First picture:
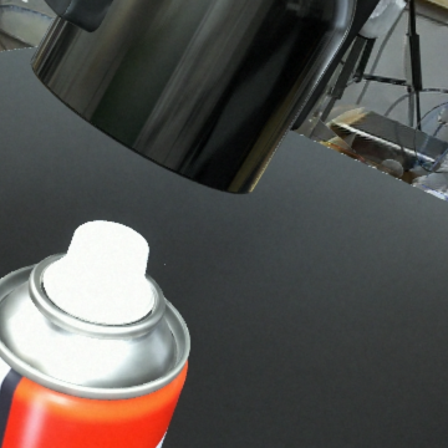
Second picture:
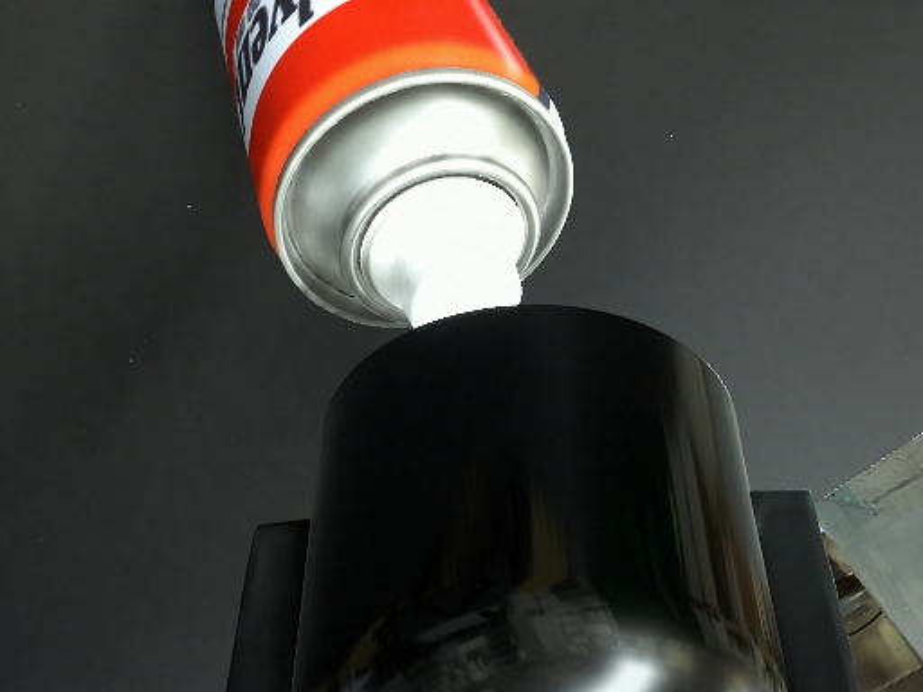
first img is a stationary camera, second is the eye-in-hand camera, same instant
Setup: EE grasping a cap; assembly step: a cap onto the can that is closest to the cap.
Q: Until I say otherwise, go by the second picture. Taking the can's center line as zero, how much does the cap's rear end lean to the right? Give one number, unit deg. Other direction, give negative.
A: -16

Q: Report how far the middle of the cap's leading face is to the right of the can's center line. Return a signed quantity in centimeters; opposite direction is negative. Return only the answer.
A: -0.01
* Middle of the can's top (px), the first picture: (113, 238)
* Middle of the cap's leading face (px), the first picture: (145, 123)
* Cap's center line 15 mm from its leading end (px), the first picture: (181, 61)
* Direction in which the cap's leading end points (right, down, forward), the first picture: [-0.51, 0.81, 0.28]
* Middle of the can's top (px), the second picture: (467, 306)
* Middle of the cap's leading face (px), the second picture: (526, 452)
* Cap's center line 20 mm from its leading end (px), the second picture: (533, 589)
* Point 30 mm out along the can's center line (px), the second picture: (530, 459)
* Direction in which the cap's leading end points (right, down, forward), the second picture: [0.01, -0.72, 0.70]
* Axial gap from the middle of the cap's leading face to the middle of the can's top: 2.89 cm
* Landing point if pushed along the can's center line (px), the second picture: (466, 306)
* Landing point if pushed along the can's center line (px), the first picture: (113, 238)
